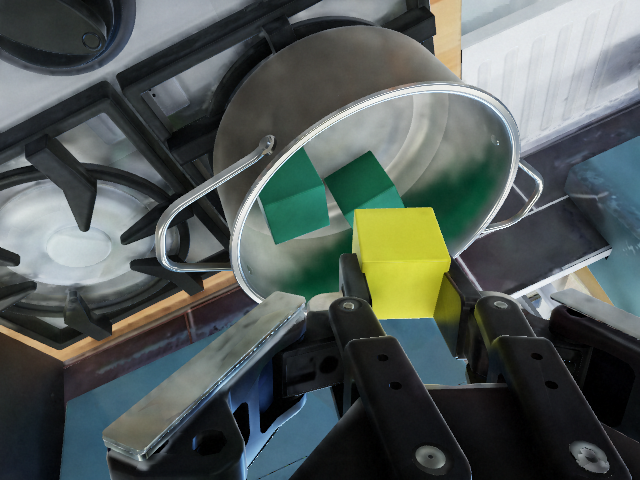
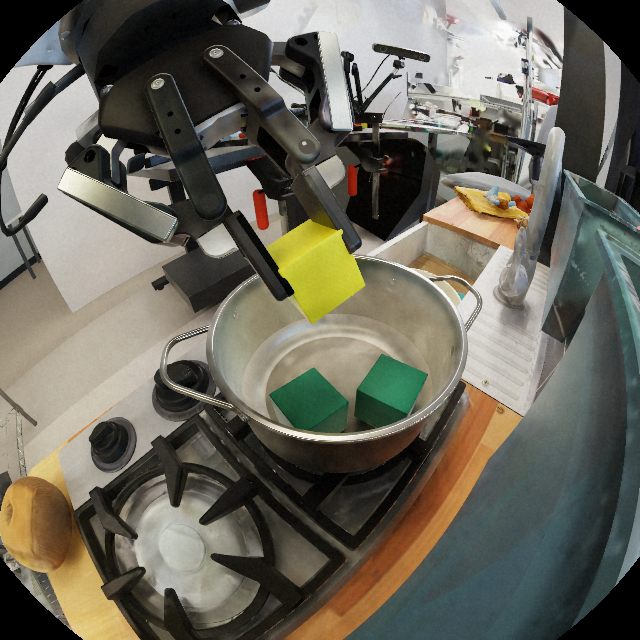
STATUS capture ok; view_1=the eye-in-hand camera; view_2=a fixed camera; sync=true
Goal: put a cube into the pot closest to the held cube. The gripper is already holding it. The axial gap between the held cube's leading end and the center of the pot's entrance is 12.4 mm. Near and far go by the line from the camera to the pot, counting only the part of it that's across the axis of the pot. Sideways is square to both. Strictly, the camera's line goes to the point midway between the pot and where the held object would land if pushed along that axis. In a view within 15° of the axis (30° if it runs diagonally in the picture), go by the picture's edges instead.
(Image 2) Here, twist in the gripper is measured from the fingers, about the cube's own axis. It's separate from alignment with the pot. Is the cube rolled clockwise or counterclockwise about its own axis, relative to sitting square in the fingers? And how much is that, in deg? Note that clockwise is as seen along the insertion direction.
counterclockwise, 1°
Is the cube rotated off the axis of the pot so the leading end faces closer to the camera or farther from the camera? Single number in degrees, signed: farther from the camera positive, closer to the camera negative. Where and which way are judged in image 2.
1
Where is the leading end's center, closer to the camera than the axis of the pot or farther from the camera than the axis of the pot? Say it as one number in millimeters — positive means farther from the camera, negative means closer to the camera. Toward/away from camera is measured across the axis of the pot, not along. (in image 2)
3.3
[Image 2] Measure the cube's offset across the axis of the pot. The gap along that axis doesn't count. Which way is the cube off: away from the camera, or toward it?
away
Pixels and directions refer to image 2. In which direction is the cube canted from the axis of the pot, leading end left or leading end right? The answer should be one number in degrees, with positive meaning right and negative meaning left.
21
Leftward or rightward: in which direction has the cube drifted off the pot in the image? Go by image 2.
Leftward
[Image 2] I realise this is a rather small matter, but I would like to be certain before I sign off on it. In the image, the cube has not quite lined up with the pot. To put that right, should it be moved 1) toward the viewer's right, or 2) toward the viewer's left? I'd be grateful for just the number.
1
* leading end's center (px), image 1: (389, 237)
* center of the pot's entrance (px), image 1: (381, 222)
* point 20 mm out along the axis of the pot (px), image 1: (403, 258)
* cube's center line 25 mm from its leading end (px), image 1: (400, 283)
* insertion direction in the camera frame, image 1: [-0.35, -0.73, 0.58]
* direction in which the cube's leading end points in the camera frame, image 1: [-0.03, -0.65, 0.76]
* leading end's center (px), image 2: (324, 292)
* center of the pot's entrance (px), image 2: (336, 316)
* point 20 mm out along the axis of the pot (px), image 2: (336, 283)
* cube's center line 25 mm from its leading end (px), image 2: (300, 248)
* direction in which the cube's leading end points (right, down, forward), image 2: [0.40, 0.67, 0.62]
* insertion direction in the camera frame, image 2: [0.04, 0.73, 0.68]
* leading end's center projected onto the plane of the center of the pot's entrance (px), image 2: (325, 312)
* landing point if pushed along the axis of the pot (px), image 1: (376, 215)
